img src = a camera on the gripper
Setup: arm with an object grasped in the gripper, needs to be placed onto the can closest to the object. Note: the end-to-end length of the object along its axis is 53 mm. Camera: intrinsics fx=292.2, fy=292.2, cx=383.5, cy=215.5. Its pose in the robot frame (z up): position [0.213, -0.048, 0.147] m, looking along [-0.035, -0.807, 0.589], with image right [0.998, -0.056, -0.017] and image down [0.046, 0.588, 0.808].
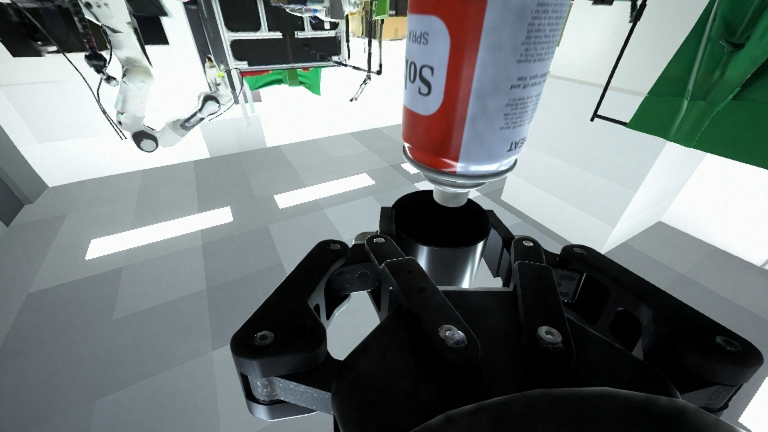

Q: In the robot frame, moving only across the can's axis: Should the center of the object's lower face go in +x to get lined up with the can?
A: Yes
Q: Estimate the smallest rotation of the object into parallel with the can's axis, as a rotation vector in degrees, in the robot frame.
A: [0, 0, 0]
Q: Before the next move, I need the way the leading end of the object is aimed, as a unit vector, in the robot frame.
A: [0.00, 0.00, -1.00]
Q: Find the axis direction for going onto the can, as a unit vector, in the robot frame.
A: [0.00, 0.00, -1.00]
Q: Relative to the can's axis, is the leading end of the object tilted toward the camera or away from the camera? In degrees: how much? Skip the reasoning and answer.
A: 0 degrees
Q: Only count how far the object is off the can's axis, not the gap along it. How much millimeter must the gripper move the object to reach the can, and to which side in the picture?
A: 3.7 mm to the right
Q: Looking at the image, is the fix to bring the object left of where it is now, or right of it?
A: The fix is to bring it right.
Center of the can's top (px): (449, 198)
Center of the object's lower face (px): (439, 215)
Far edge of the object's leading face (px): (444, 190)
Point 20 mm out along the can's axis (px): (444, 229)
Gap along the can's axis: 10.8 mm
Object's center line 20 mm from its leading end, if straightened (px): (435, 243)
